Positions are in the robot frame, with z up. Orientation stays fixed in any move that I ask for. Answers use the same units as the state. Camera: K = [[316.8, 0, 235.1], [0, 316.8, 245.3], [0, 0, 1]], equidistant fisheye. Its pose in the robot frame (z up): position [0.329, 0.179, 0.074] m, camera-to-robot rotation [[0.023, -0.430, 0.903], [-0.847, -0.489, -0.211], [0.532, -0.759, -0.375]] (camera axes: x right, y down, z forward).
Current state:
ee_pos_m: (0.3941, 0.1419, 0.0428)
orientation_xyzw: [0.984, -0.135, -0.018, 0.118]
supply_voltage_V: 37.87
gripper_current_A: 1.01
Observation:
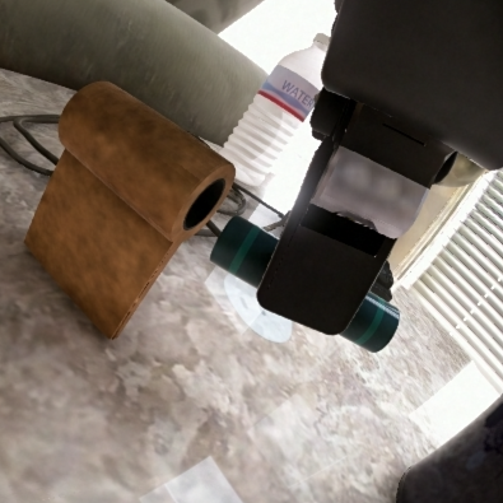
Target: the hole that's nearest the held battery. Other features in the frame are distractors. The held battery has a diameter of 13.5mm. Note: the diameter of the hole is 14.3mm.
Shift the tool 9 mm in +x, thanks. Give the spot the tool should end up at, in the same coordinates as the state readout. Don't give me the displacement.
(0.4031, 0.1419, 0.0428)
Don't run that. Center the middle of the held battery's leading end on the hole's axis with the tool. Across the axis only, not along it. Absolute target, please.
(0.3938, 0.1420, 0.0469)
